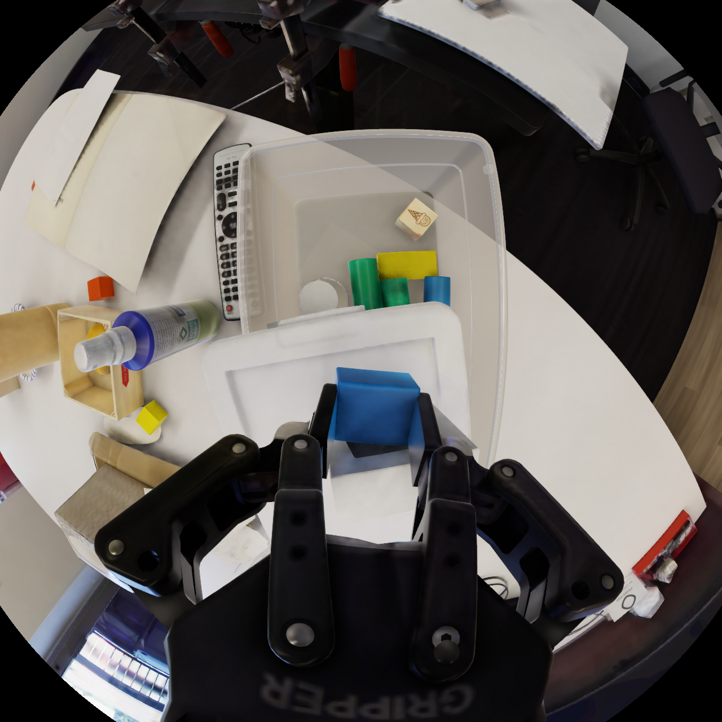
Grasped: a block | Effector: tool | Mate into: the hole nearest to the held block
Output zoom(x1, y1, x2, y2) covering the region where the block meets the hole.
zoom(260, 330, 450, 520)
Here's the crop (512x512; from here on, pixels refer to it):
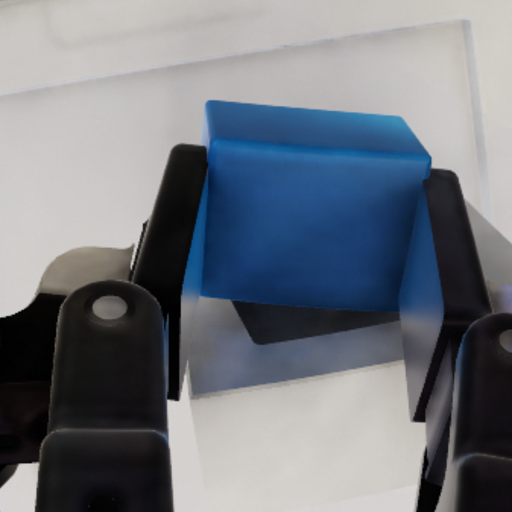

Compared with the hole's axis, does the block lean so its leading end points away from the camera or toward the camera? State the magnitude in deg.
Away, 5°

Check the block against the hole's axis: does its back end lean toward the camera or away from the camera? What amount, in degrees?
Toward, 5°

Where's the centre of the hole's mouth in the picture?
(340, 303)

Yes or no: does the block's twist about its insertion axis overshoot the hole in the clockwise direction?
Yes

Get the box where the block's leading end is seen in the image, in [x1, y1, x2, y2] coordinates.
[192, 248, 401, 314]

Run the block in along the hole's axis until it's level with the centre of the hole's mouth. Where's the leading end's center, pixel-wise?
(294, 305)

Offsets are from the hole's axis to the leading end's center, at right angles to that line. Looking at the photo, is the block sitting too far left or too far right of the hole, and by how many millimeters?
Too far left, 8.1 mm

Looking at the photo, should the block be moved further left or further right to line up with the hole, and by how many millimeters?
Further right, 8.1 mm

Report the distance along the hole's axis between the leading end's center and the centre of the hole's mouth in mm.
4.9 mm

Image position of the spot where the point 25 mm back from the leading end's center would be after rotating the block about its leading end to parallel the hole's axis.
(281, 147)

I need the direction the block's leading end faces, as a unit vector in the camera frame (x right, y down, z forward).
[-0.10, 0.94, 0.34]

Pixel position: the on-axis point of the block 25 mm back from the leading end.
(310, 152)

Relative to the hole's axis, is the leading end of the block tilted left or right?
Left

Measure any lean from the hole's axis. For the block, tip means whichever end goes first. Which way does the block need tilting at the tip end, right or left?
Right

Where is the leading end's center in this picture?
(292, 281)

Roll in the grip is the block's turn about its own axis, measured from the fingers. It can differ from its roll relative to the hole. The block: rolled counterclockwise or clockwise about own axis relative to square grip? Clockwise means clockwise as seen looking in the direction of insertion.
Counterclockwise
